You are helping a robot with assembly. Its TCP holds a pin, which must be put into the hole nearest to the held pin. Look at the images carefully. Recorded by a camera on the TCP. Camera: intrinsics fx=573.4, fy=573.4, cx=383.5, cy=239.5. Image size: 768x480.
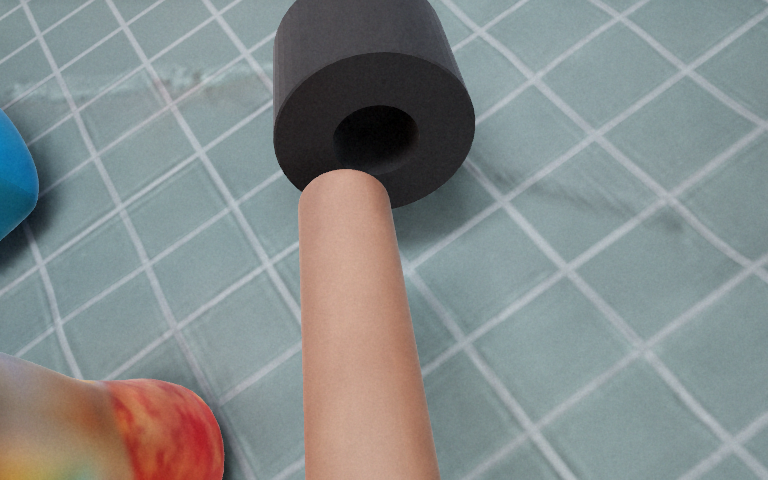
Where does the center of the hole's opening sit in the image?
(376, 142)
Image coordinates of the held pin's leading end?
(343, 198)
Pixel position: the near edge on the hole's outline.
(371, 105)
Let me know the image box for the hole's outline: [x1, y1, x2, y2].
[332, 105, 419, 174]
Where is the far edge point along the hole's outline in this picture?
(380, 174)
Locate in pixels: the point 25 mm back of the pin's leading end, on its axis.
(350, 263)
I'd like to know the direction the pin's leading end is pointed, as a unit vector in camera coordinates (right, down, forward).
[-0.12, -0.73, 0.68]
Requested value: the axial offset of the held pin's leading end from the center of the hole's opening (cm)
2.5 cm
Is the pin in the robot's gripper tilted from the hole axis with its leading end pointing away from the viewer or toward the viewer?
away
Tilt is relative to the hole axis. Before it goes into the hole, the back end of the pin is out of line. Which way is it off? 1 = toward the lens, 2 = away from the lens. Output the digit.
1
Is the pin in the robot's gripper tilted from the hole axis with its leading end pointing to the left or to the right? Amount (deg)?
right, 0.5°
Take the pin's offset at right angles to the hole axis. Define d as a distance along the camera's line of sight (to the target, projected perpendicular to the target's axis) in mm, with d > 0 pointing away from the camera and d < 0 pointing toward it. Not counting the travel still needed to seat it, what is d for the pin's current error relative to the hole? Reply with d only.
-1
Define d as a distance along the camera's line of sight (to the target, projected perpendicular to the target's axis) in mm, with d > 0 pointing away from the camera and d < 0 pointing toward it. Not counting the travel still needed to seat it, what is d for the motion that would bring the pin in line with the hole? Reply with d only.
1
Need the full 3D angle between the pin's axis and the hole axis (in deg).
1.9°
